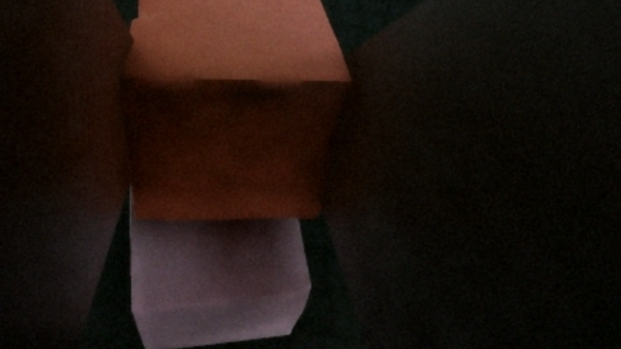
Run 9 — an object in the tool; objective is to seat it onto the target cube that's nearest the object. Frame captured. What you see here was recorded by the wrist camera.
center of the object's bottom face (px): (225, 152)
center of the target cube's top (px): (214, 217)
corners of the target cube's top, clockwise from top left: (128, 153), (282, 141), (315, 291), (126, 314)
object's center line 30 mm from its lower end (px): (232, 24)
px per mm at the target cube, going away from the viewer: 4.5
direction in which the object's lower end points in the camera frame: [-0.07, 0.77, 0.63]
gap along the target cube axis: 5 mm
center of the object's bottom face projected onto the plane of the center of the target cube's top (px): (225, 164)
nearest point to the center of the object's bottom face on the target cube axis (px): (214, 206)
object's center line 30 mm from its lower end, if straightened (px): (231, 50)
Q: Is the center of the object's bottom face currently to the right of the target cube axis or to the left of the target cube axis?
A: right
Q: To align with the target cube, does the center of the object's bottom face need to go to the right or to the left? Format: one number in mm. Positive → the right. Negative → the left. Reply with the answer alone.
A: -2
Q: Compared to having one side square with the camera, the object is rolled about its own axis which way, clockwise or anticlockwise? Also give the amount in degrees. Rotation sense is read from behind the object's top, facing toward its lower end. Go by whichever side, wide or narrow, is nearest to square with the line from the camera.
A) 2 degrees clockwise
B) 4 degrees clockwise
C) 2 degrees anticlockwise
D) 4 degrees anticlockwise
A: D
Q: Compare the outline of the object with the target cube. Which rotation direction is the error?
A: Clockwise
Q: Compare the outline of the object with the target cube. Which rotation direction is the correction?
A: Counterclockwise
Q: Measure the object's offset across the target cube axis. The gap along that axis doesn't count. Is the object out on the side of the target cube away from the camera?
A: Yes
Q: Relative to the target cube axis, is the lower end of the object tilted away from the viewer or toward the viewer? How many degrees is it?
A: toward, 14 degrees
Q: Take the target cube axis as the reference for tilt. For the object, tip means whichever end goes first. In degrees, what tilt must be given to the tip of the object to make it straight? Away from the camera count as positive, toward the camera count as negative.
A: +14°
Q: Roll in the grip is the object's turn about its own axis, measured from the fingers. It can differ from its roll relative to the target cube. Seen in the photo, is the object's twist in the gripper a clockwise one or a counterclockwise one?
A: It's a counterclockwise twist.
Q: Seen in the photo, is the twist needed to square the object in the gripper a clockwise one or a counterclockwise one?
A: It's a clockwise twist.
